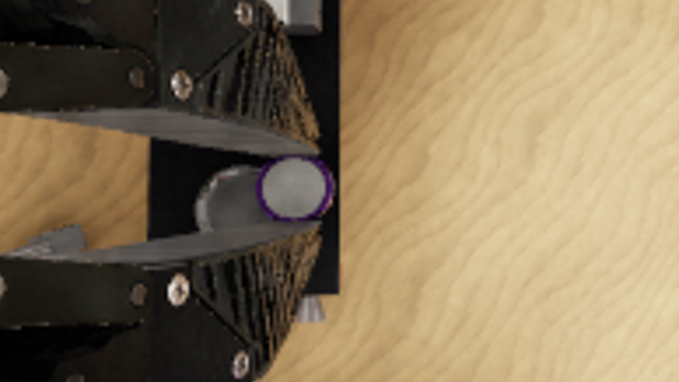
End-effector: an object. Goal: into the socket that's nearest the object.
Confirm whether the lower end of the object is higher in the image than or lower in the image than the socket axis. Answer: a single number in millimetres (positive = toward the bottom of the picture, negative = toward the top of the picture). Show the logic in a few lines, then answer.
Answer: Leading end at (297, 188), socket at (242, 209)
Gap along the axis ≈ 6.8 mm
Pushed straight in, it lands at (299, 188)
Its miss has a component of 21.2 px toward the top of the picture
Scale that way ≈ 3.8 px/mm
Offset = 21.2 / 3.8 = 5.6 mm
So: -5.6
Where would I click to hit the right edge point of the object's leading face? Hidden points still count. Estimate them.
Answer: (334, 188)
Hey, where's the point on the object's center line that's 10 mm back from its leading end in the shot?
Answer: (294, 188)
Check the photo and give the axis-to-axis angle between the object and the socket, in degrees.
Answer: 1°
